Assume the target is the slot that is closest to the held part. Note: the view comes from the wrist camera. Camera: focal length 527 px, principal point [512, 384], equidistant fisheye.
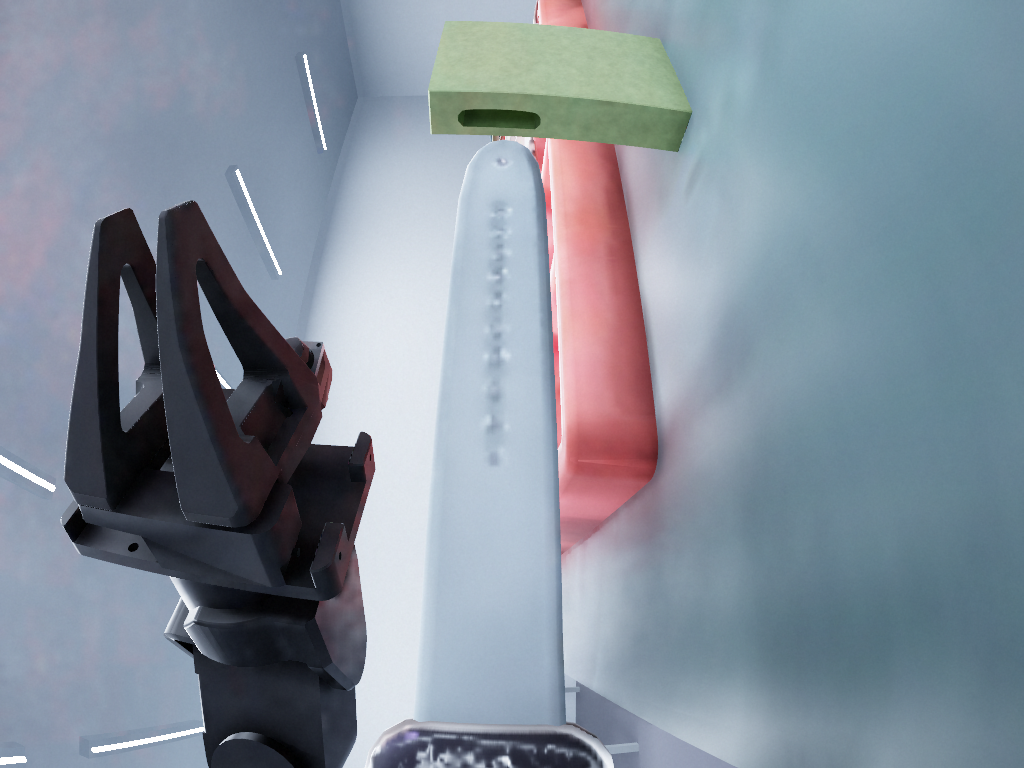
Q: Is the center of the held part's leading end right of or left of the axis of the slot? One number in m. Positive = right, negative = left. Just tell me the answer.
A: 0.0014
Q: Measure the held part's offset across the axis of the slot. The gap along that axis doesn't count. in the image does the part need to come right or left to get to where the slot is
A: left
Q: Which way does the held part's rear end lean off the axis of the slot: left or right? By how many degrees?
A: 0 degrees
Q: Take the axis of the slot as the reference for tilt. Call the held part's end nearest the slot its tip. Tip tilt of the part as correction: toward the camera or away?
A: As correction, the tip should be tilted 4° toward the camera.
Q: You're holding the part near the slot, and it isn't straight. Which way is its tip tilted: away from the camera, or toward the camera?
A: away
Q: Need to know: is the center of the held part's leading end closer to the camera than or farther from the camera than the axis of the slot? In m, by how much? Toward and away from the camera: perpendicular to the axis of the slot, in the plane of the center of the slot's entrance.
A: closer, 0.0039 m
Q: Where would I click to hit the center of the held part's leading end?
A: [503, 143]
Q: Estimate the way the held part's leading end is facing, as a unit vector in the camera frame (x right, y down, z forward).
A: [0.01, -0.86, 0.51]
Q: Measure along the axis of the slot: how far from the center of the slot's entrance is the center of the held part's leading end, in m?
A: 0.0177 m
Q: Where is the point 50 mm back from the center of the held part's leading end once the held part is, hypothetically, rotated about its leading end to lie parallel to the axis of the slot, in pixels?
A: [500, 288]
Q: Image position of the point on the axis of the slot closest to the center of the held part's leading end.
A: [498, 154]
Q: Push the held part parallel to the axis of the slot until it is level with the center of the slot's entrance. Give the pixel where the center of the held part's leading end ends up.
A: [504, 108]
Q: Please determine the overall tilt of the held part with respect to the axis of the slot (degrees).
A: 4 degrees
